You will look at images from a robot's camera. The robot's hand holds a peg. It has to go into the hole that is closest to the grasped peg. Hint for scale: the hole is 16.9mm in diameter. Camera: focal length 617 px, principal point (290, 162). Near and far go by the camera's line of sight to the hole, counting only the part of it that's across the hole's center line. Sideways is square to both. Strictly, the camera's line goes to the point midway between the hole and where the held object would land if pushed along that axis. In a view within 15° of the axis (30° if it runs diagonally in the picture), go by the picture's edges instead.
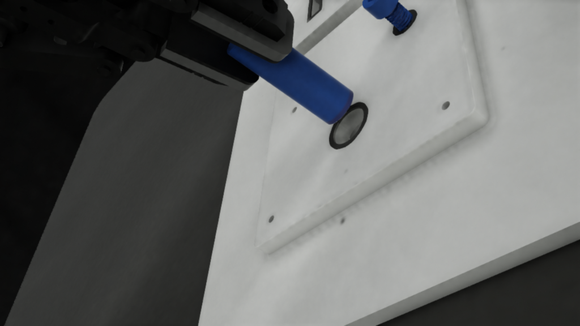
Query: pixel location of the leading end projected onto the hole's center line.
(336, 117)

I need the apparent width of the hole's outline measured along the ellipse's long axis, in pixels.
43

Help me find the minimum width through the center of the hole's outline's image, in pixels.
21

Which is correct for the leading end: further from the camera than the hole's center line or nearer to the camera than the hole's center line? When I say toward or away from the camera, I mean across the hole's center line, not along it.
further

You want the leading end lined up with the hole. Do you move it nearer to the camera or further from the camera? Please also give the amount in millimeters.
2 mm nearer

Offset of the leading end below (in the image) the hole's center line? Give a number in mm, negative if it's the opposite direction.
-4

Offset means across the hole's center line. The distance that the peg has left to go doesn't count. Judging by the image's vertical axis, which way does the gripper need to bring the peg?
Down

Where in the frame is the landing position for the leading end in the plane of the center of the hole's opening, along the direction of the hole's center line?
(352, 116)

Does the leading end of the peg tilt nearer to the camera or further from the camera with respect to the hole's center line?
nearer

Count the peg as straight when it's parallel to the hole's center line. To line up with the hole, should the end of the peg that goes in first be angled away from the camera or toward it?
away

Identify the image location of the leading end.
(340, 108)

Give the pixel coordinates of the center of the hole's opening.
(348, 125)

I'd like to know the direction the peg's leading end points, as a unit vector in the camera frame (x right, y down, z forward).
[0.78, 0.52, 0.34]

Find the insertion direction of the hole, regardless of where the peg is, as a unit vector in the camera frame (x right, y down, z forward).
[0.75, 0.49, 0.45]

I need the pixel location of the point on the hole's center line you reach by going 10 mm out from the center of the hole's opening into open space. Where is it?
(330, 112)
